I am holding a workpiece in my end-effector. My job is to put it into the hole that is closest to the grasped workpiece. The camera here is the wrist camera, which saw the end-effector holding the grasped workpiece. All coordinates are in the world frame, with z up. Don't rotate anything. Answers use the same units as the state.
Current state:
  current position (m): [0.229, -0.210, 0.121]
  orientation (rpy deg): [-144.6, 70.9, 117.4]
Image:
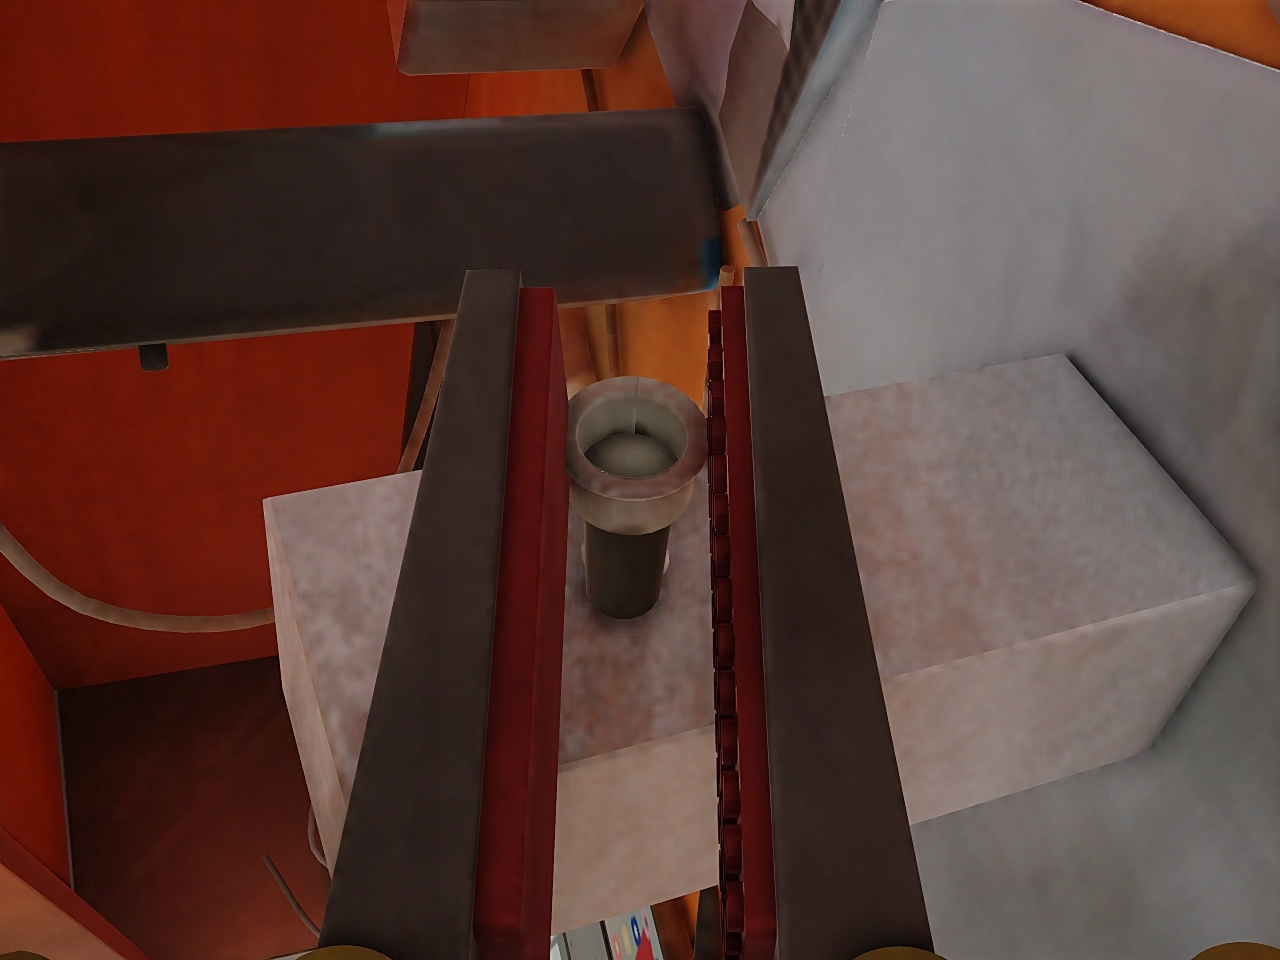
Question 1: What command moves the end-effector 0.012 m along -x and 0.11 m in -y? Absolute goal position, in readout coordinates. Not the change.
[0.217, -0.320, 0.121]
